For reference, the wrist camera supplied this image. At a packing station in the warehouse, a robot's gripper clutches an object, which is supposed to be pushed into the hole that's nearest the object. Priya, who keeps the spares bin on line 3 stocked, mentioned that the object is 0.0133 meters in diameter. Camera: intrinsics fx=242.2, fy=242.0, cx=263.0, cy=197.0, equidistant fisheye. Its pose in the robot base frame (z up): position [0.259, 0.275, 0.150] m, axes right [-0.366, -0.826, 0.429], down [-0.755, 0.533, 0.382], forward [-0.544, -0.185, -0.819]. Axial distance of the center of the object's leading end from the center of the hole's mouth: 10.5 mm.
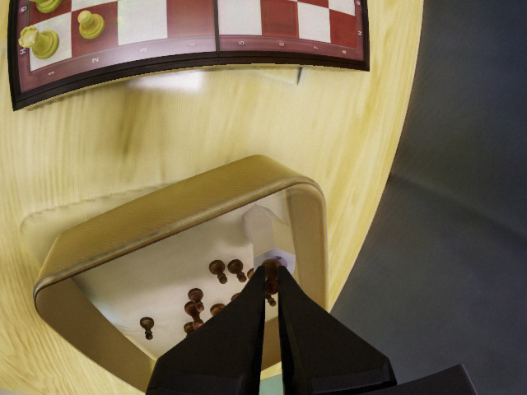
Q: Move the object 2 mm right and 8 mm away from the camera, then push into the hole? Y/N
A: No. Tilt the object's tail end 3° right and 12° away from the camera, pivoting on its leading end. Then make that move, and guide it straight in.

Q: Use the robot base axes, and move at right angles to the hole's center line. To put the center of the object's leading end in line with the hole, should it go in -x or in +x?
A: -x

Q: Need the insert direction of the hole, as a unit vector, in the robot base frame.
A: [-0.11, -0.37, -0.92]

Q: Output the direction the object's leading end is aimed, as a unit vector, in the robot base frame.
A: [-0.33, -0.35, -0.88]

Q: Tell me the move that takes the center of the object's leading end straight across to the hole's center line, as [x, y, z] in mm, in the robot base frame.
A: [-8.3, 0.8, 0.7]
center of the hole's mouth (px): (274, 265)
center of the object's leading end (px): (271, 268)
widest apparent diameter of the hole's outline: 26 px
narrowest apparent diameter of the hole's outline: 18 px
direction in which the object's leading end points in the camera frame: [0.03, -0.27, 0.96]
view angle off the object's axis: 33°
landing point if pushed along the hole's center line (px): (270, 255)
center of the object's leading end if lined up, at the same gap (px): (275, 278)
